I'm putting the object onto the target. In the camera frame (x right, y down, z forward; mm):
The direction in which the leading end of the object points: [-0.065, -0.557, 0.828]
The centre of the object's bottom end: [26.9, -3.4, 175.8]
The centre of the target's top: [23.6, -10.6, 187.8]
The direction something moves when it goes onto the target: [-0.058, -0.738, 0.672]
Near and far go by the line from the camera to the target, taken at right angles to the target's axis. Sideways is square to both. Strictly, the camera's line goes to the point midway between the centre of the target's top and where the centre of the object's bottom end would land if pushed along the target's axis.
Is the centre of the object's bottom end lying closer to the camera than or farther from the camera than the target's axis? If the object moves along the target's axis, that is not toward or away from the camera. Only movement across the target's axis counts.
closer
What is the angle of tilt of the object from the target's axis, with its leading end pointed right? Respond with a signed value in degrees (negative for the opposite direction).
-4
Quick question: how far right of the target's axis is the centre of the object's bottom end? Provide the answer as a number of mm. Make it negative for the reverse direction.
+3.5
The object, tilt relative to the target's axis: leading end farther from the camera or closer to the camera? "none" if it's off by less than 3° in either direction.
farther
